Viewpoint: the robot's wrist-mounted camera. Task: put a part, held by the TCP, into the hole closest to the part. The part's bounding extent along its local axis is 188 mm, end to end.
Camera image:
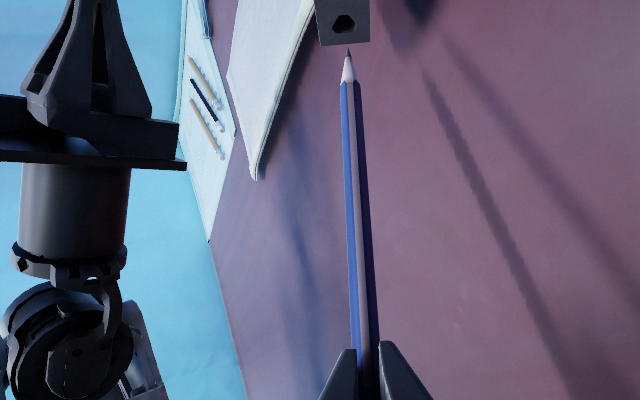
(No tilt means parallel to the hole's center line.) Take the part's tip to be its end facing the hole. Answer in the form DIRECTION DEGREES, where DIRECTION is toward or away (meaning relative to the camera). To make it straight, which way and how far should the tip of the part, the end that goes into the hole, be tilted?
toward 5
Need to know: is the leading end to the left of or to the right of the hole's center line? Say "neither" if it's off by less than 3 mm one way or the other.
neither
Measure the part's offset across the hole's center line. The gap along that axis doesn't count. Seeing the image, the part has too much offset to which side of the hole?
The right
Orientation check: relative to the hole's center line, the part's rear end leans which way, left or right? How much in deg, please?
Right, 1 degree
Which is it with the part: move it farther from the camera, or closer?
Move it closer to the camera, 4 mm.
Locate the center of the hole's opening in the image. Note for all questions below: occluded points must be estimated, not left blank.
[344, 25]
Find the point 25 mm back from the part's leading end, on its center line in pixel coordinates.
[350, 99]
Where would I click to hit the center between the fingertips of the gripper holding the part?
[368, 365]
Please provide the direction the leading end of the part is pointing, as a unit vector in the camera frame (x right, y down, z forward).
[-0.01, -0.86, 0.50]
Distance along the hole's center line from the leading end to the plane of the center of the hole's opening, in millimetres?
7 mm
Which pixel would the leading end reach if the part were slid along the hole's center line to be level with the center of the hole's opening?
[347, 33]
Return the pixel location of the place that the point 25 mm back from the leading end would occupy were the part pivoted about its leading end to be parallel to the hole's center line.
[350, 103]
